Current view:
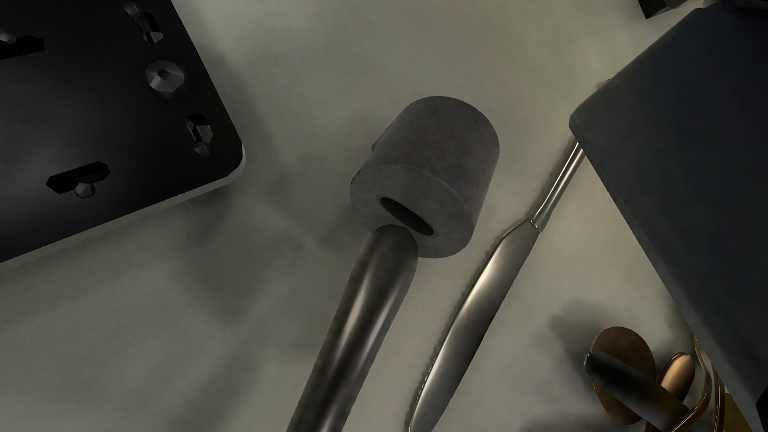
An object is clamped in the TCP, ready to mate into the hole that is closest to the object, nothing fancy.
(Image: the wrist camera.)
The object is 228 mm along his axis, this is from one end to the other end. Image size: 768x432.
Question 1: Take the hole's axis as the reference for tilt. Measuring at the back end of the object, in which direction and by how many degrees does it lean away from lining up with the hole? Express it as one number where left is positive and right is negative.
-4°
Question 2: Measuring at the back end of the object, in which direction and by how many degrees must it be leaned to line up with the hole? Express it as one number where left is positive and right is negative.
+4°
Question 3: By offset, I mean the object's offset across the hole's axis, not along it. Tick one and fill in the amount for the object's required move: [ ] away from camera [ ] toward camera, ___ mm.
Toward camera, 2.7 mm
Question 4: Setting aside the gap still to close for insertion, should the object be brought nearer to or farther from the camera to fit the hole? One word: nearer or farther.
nearer
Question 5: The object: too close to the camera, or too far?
Too far
